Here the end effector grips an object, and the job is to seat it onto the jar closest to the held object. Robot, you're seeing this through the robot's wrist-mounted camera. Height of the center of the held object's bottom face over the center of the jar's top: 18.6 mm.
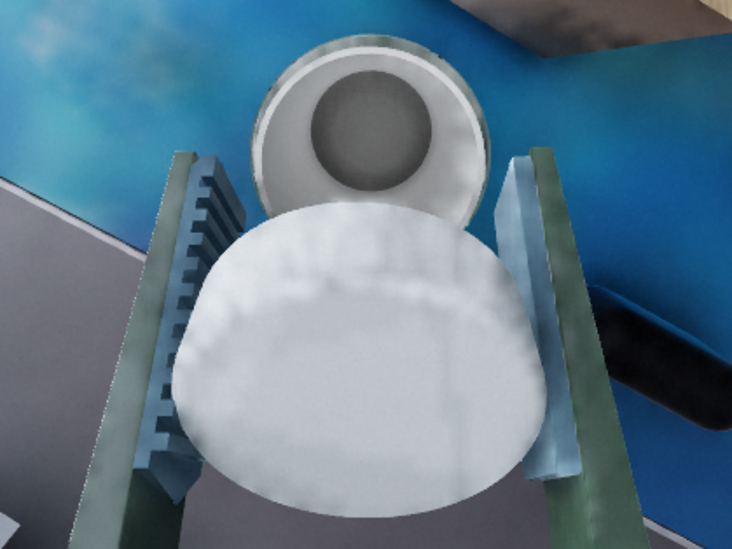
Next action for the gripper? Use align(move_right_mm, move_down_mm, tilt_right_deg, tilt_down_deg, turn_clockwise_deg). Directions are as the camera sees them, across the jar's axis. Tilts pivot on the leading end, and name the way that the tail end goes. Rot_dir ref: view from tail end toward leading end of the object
align(1.2, -23.9, 1, -26, 0)
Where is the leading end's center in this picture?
(360, 327)
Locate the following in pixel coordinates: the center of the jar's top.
(369, 162)
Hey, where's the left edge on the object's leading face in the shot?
(202, 324)
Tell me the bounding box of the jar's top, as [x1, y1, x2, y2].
[254, 46, 483, 276]
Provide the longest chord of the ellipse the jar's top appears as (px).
233
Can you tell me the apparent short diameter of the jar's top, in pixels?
227
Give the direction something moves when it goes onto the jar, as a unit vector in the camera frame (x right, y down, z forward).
[0.02, -0.06, 1.00]
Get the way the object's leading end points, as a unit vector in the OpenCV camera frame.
[0.04, -0.49, 0.87]
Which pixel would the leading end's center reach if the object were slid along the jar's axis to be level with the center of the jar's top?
(362, 288)
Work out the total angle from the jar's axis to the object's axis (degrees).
26
